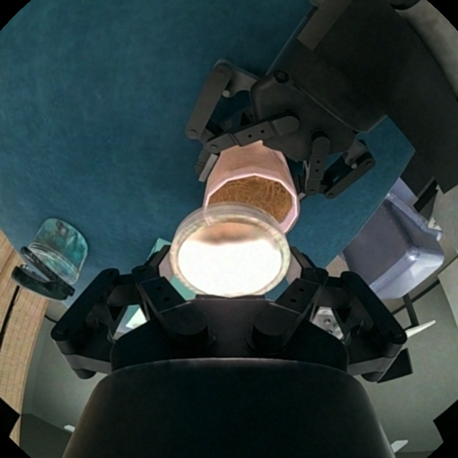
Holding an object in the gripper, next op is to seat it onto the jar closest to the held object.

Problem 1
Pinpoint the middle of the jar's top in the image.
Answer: (249, 214)

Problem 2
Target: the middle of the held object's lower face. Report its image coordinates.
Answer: (229, 252)

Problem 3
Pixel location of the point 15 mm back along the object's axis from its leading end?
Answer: (229, 266)

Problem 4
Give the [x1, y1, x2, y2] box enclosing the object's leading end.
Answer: [174, 201, 286, 287]

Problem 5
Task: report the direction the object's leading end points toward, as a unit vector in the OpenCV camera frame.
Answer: [0.01, -0.58, 0.81]

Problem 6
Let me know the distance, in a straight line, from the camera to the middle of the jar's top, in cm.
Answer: 16.6 cm

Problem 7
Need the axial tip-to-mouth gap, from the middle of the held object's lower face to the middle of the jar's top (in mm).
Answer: 29.2 mm

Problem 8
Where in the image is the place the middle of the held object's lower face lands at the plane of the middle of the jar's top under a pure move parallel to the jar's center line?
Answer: (229, 223)

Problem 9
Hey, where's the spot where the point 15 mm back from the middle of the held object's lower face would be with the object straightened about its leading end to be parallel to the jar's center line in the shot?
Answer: (229, 269)

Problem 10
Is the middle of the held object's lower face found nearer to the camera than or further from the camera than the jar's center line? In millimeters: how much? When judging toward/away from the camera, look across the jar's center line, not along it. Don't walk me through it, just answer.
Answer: further, 9.2 mm

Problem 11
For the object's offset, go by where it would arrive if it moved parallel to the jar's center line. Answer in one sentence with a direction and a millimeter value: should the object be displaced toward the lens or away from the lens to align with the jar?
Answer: It should be displaced 9.2 mm toward the lens.

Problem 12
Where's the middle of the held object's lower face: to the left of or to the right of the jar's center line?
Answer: left

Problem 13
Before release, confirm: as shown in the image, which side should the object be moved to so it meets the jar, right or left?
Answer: Right

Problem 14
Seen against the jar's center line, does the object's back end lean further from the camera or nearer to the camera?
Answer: nearer

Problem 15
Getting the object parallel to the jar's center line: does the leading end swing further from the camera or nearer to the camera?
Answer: nearer
